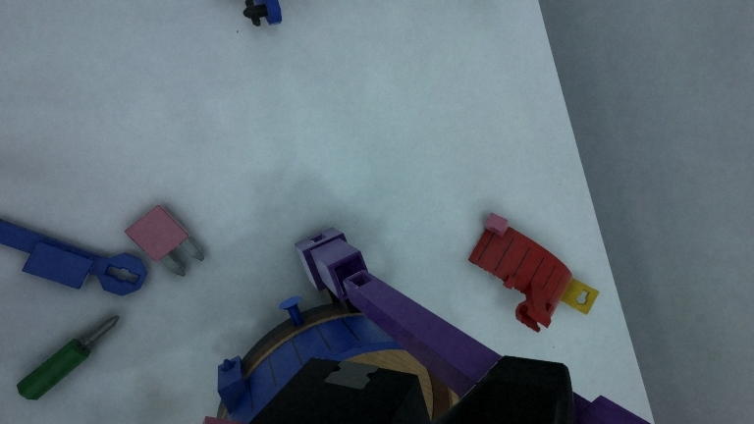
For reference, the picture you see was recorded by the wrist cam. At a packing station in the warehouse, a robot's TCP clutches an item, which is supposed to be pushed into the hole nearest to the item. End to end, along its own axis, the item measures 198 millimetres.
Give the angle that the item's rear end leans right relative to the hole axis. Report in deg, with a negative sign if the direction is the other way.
5.0
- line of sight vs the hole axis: 22.7°
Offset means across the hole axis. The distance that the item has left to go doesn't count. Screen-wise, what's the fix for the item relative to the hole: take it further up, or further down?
Take it further up on the screen.
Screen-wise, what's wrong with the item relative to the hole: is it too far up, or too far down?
It's too far down on the screen.
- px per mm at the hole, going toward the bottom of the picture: 1.5
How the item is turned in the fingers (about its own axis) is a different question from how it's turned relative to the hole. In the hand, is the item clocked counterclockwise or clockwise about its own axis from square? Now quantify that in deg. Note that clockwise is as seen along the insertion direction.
1.3° counterclockwise
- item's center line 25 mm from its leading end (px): (370, 295)
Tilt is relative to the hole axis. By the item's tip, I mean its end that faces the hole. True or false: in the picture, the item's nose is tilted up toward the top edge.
True
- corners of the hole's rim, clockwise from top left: (331, 267), (358, 255), (369, 284), (343, 296)
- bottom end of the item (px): (353, 283)
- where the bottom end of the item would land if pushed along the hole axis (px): (348, 278)
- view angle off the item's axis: 28.8°
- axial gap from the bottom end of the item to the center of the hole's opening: 10.9 mm
